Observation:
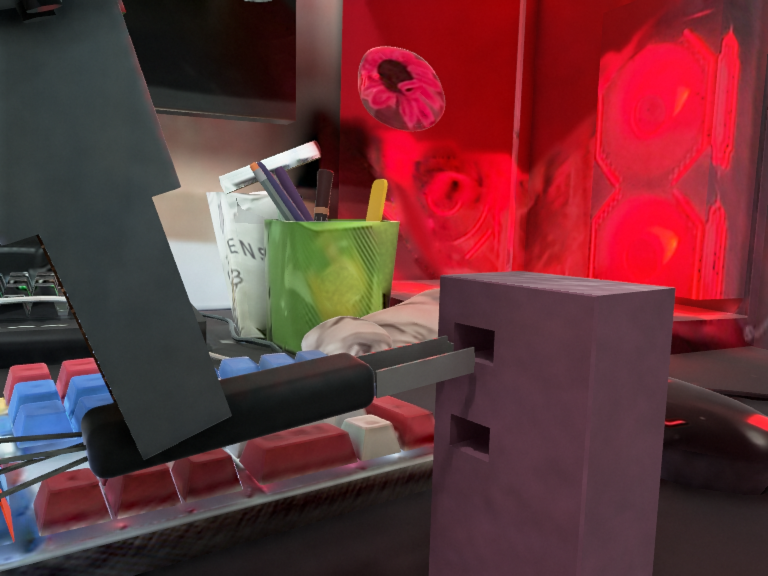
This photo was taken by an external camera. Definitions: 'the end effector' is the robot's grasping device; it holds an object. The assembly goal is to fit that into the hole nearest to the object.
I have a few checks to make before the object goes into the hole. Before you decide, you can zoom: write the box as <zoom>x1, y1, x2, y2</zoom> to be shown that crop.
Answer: <zoom>340, 220, 550, 430</zoom>
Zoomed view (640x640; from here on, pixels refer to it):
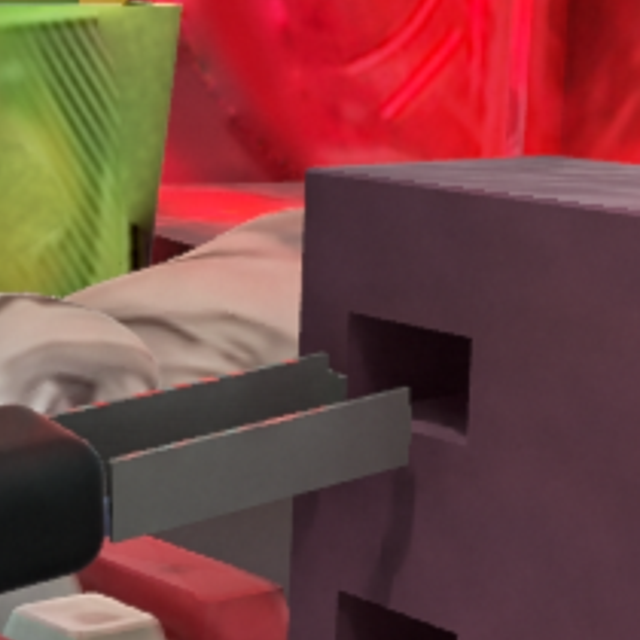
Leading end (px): [370, 405]

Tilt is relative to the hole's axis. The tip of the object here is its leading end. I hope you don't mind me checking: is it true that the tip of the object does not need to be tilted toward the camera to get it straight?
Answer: Yes

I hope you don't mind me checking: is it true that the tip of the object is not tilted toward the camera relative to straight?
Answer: No

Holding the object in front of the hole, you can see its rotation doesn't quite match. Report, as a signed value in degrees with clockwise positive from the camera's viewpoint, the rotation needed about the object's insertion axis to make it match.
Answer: -5 degrees

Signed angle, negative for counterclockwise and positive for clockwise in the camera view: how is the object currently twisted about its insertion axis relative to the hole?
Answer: 5°
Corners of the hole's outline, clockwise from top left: [348, 311], [472, 337], [466, 446], [344, 413]

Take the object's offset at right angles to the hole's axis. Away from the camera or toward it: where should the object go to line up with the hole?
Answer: Toward it

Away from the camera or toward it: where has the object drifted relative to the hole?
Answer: Away from it
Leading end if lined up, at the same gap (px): [386, 379]
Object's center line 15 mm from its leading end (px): [209, 444]

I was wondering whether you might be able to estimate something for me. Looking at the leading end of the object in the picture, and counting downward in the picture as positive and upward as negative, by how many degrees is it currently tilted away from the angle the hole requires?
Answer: -4°

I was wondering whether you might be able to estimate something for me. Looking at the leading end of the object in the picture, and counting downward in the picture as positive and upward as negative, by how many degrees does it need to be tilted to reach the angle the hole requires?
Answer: +4°

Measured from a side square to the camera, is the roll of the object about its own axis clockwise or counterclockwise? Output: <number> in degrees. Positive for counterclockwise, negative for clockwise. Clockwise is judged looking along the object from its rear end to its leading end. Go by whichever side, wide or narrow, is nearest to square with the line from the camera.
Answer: -25
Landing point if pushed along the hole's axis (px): [389, 402]
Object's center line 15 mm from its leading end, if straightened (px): [225, 429]
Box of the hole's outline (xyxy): [344, 311, 472, 446]
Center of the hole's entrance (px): [406, 376]
